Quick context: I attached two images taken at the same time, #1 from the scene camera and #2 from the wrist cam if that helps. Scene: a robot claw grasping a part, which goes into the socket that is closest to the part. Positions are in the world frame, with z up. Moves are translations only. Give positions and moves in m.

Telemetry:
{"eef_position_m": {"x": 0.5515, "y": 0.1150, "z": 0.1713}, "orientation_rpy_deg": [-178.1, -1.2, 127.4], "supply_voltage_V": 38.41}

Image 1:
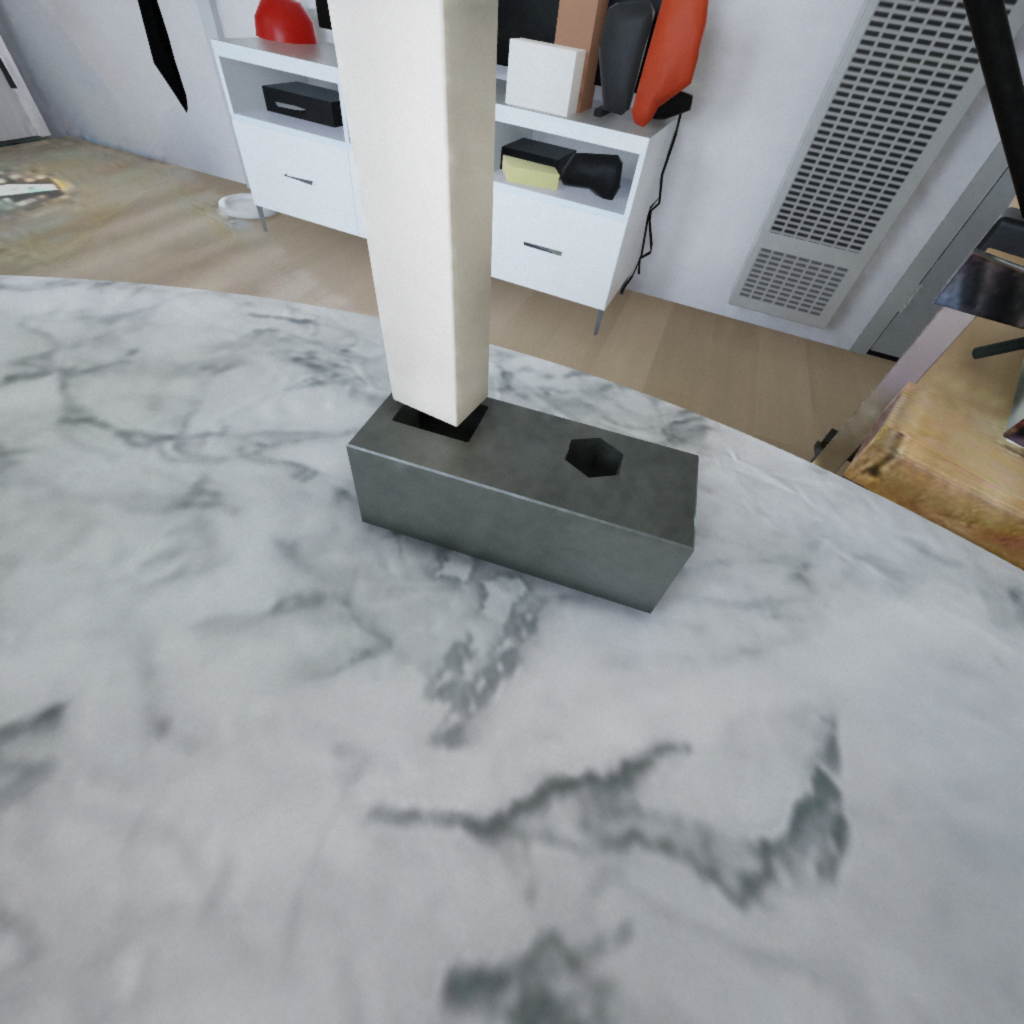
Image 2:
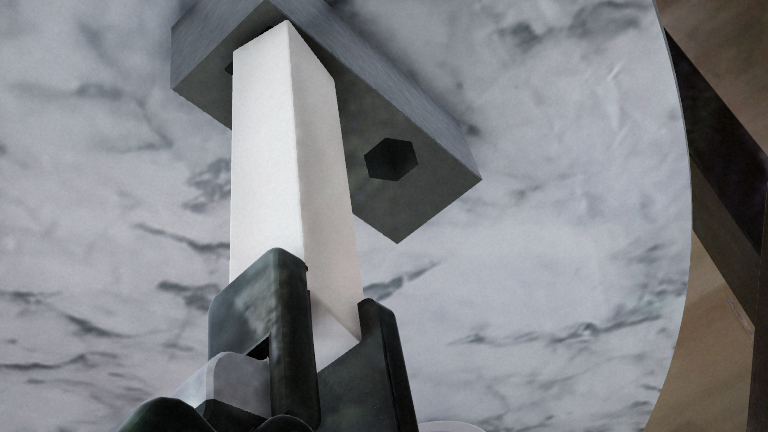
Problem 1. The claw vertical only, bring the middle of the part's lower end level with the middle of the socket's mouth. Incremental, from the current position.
{"x": 0.0000, "y": 0.0000, "z": -0.0025}
